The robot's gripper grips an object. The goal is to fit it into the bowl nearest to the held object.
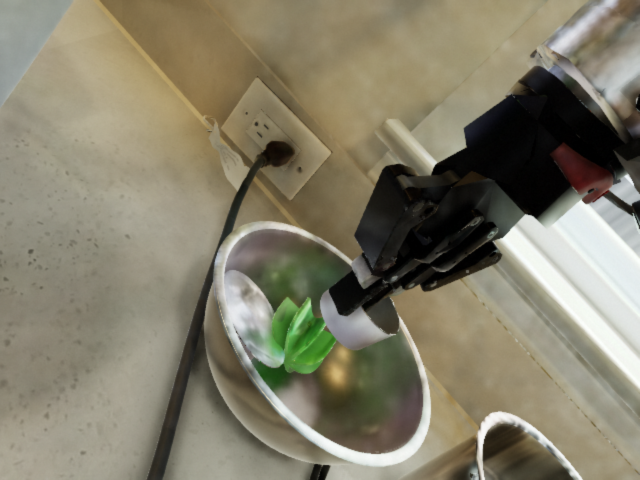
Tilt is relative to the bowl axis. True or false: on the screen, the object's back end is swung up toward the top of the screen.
False

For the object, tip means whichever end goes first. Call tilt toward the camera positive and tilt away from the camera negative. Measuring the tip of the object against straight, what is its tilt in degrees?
+4°

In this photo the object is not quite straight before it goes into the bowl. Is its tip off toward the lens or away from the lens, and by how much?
Toward the lens, 4°

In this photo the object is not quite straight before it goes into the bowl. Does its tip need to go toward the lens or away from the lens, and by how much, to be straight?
Away from the lens, 4°

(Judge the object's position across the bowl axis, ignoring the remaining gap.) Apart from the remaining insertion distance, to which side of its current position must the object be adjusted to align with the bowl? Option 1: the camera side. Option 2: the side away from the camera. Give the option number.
2

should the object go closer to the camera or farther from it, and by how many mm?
farther from the camera, 2 mm

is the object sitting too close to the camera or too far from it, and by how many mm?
too close to the camera, 2 mm
